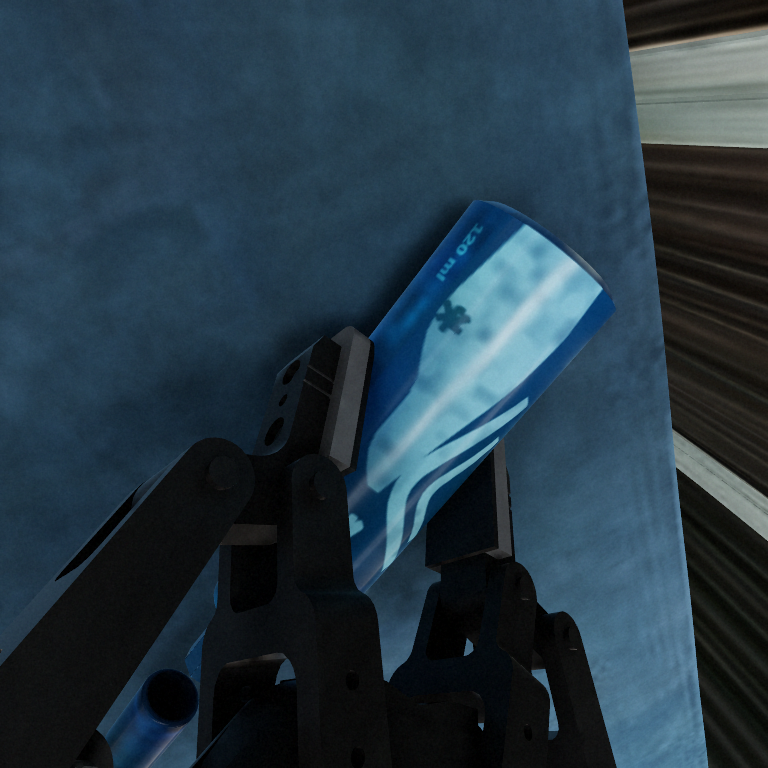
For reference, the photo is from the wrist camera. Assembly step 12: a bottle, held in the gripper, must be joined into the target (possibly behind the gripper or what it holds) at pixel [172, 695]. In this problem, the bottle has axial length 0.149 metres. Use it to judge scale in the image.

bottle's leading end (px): [206, 664]
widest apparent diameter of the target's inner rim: 51 px
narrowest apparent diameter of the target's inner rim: 45 px
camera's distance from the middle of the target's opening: 19.1 cm
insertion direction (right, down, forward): [-0.60, 0.77, 0.21]
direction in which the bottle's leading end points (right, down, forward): [-0.61, 0.77, 0.20]
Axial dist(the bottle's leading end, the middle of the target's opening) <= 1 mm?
no
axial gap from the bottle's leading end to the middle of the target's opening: 14 mm
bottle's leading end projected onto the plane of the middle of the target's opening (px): [181, 695]
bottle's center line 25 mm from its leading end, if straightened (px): [252, 605]
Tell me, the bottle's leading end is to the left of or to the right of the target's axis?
right
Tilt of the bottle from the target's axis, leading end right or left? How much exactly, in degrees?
1° left
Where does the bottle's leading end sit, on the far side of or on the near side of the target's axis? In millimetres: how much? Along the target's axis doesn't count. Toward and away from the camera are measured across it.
2 mm to the far side
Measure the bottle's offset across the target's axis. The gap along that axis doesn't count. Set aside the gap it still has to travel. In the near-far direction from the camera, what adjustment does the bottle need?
Move it nearer the camera.
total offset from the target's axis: 3 mm
